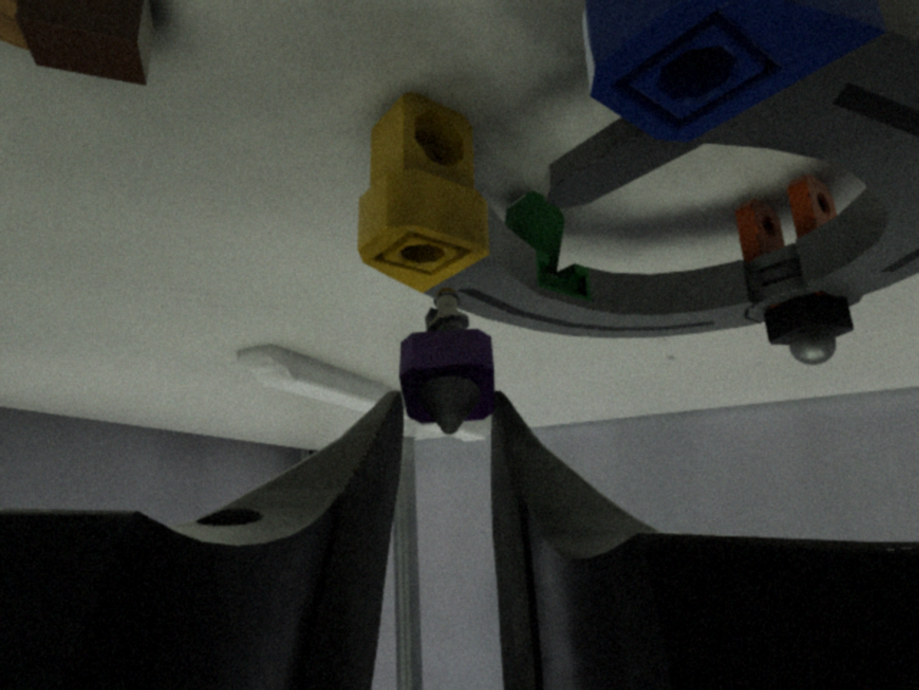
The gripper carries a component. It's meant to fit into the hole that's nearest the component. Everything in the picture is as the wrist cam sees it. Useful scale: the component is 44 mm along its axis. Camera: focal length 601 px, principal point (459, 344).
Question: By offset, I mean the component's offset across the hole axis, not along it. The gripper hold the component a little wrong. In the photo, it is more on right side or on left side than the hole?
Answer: Right side
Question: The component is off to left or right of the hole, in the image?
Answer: Right
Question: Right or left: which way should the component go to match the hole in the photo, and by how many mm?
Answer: Left, 6 mm
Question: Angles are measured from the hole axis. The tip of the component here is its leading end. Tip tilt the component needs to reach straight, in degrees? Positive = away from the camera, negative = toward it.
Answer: -25.3°
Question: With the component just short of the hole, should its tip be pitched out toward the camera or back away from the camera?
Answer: Out toward the camera
